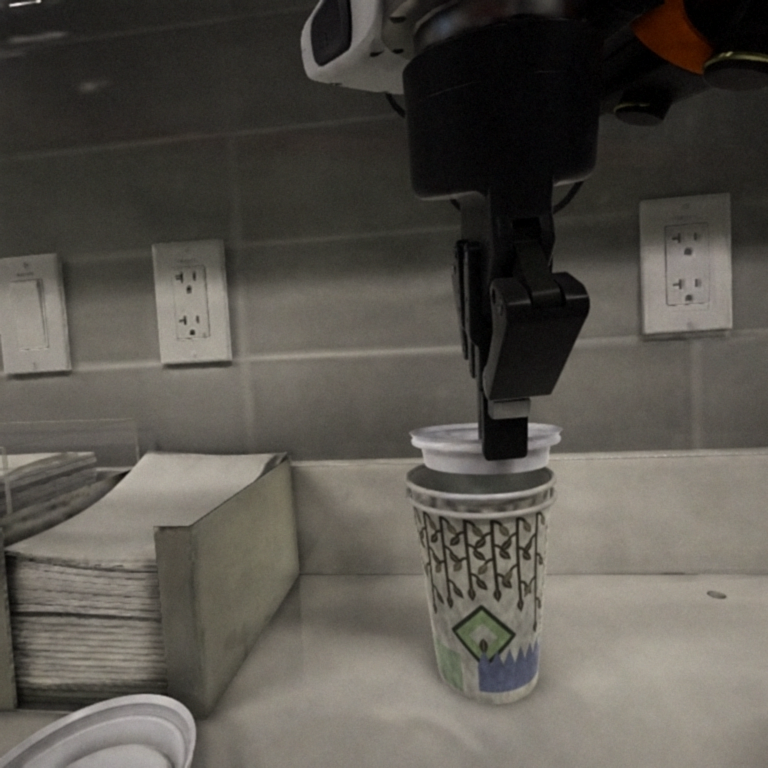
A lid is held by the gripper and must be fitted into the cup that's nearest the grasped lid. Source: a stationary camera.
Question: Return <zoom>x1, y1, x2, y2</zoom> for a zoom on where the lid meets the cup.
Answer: <zoom>350, 370, 600, 620</zoom>
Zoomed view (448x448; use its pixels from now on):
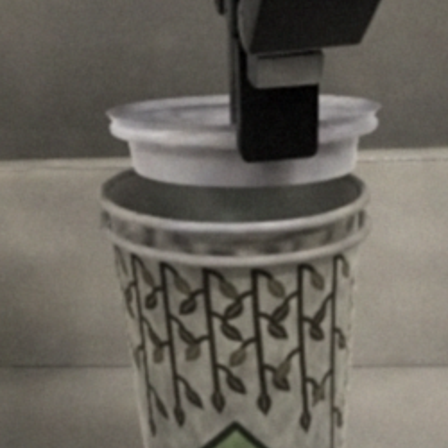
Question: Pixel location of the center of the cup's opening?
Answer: [229, 185]
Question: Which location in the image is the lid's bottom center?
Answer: [241, 165]
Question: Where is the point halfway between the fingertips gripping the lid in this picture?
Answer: [273, 144]
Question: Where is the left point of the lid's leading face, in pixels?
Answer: [134, 167]
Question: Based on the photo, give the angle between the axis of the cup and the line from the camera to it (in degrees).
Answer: 75°
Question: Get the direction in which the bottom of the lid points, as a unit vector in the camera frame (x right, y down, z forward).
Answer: [0.05, 1.00, 0.00]
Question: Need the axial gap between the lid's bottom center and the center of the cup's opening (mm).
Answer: 5 mm
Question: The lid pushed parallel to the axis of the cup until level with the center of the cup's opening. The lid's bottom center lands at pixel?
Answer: [241, 181]
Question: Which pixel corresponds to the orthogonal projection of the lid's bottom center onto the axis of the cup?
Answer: [228, 169]
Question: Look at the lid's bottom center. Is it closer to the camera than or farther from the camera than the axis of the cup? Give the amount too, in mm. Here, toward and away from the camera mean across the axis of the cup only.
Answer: Hard to tell from this view: probably between 3 mm closer and 8 mm farther. A closer look or another angle would help.
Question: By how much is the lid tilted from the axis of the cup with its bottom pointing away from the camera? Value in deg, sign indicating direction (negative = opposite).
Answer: -3
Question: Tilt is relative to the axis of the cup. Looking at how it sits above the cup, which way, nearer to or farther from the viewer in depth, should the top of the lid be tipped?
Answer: Toward the viewer
